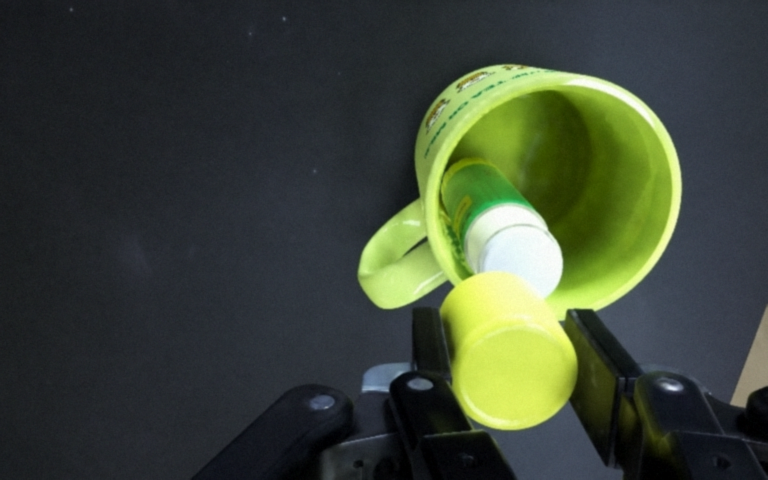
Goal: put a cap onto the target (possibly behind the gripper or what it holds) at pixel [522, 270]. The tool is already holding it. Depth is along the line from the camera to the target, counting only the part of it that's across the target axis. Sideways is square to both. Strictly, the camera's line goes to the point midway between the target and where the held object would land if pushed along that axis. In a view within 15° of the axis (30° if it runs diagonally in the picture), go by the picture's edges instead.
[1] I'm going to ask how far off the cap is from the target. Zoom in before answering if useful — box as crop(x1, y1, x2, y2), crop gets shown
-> crop(380, 190, 650, 460)
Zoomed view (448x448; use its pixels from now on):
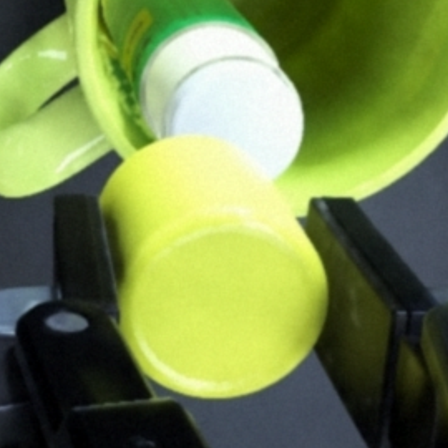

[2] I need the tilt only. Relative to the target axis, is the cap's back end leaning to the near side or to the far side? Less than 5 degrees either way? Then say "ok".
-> ok

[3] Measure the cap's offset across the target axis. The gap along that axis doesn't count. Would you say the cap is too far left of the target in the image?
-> Yes

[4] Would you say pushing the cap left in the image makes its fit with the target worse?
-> Yes

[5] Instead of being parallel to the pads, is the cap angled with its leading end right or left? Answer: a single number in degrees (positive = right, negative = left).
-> 0

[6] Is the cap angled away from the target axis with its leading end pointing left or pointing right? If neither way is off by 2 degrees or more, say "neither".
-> neither
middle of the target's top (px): (237, 133)
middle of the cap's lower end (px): (187, 221)
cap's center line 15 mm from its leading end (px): (203, 262)
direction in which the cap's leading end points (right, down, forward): [-0.01, -0.29, 0.96]
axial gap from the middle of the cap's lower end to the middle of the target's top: 22.8 mm
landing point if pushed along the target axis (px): (166, 168)
